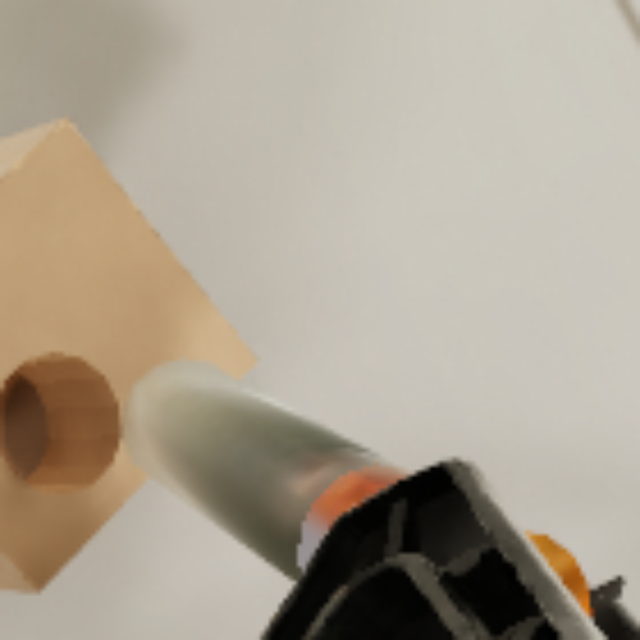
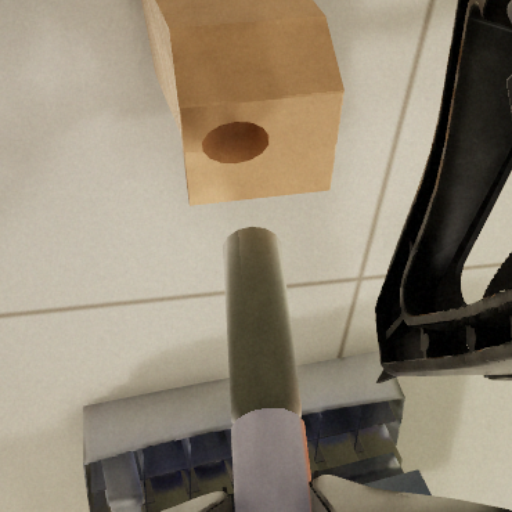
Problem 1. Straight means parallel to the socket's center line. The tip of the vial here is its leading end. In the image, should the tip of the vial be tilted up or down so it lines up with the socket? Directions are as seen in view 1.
down
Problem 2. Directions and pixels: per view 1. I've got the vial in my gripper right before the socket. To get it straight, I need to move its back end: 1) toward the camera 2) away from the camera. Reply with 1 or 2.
2
